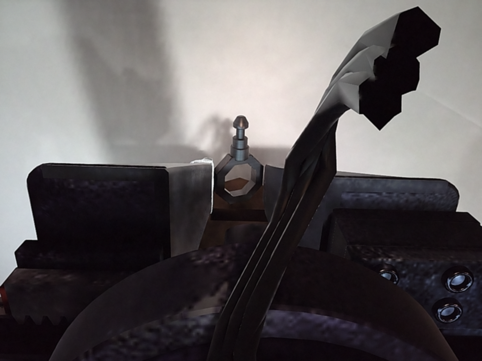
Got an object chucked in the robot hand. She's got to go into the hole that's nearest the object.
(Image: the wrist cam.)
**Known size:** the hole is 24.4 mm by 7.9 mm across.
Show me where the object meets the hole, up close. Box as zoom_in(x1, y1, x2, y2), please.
zoom_in(150, 100, 290, 240)
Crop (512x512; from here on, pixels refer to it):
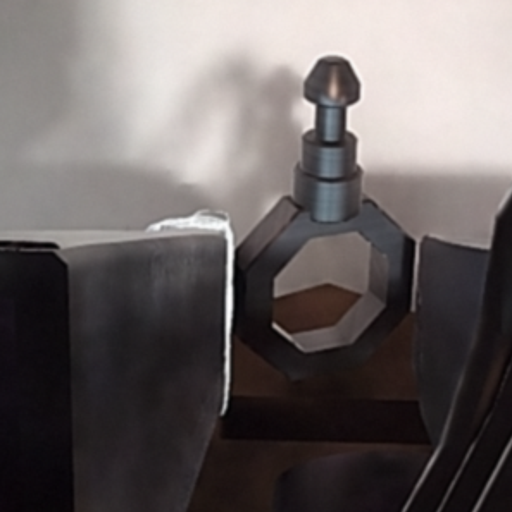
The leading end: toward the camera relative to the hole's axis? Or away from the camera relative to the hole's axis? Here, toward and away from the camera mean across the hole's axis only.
away
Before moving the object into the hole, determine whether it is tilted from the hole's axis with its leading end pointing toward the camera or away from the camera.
toward
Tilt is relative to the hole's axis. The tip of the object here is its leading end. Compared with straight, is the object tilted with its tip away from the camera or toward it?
It's tilted with its tip toward the camera.
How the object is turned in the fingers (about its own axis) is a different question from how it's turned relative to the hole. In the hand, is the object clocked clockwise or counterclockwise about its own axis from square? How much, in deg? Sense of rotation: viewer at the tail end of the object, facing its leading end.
counterclockwise, 24 degrees
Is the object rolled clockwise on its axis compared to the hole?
no
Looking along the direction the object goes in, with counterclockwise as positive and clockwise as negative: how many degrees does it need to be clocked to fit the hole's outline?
-25°
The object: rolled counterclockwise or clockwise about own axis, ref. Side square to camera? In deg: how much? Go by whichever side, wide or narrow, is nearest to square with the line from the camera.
counterclockwise, 27 degrees
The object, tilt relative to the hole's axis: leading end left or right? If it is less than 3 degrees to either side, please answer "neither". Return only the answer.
neither
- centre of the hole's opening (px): (330, 419)
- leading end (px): (318, 366)
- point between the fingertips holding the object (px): (322, 261)
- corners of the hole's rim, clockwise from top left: (222, 395), (436, 401), (442, 445), (217, 439)
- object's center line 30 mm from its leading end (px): (330, 118)
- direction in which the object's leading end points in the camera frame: [-0.05, 0.89, 0.45]
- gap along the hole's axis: 2 mm
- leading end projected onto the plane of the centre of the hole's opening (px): (318, 380)
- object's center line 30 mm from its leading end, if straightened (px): (329, 130)
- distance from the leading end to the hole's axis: 7 mm
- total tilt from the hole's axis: 6 degrees
